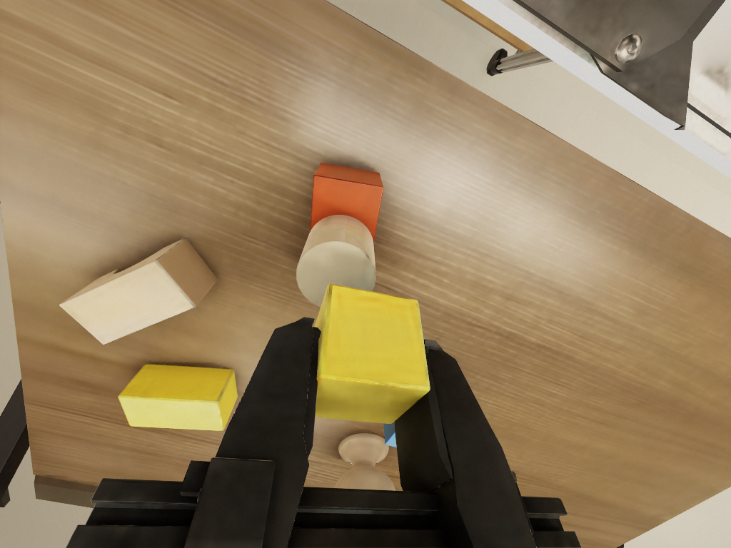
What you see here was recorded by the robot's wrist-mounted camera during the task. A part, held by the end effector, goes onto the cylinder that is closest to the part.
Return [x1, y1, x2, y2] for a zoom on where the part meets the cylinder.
[230, 160, 520, 450]
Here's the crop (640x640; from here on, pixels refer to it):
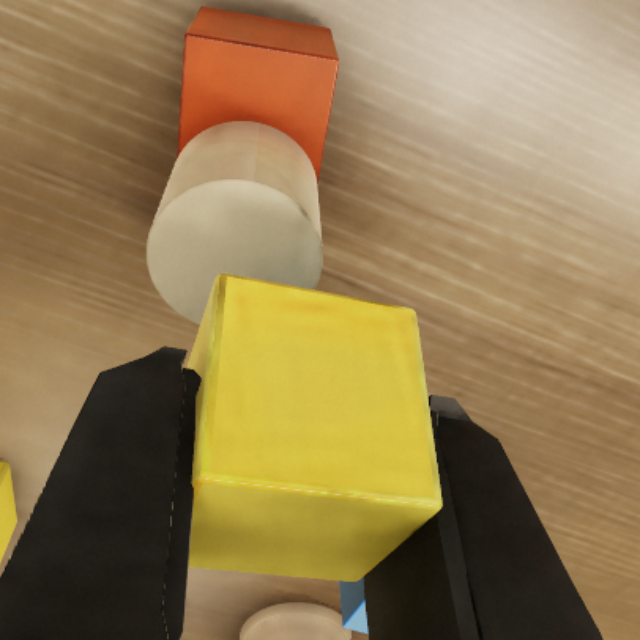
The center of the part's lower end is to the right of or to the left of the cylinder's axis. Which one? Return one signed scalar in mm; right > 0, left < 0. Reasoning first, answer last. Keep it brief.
Leading end at (291, 346), cylinder at (235, 261)
Gap along the axis ≈ 14.3 mm
Pushed straight on, it lands at (291, 295)
Its miss has a component of 57.4 px right
Scale that way ≈ 5.88 px/mm
Offset = 57.4 / 5.88 = 9.8 mm
=> 9.8
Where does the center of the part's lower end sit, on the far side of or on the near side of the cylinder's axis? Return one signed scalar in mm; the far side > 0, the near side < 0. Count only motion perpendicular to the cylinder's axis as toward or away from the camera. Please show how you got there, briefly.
Leading end at (291, 346), cylinder at (235, 261)
Gap along the axis ≈ 14.3 mm
Pushed straight on, it lands at (291, 295)
Its miss has a component of 31.6 px to the far side
Scale that way ≈ 5.0 px/mm
Offset = 31.6 / 5.0 = 6.3 mm
=> 6.3
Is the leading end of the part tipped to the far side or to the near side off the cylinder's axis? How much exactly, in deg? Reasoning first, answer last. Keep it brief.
If it were straight, the part would be seen about 37° from end-on
It's seen about 55° from end-on
Its tail end leans 55 - 37 = 18° to the far side, so its leading end points to the near side
=> 18 deg to the near side
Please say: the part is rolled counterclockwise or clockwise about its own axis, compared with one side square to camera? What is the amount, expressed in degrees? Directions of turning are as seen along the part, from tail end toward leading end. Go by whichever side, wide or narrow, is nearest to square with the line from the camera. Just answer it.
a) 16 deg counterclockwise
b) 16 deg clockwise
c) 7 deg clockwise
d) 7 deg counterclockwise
b
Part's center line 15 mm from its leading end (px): (291, 435)
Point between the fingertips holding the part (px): (288, 411)
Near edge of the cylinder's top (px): (237, 179)
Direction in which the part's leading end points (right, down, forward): [0.00, -0.74, 0.68]
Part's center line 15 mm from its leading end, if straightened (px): (293, 413)
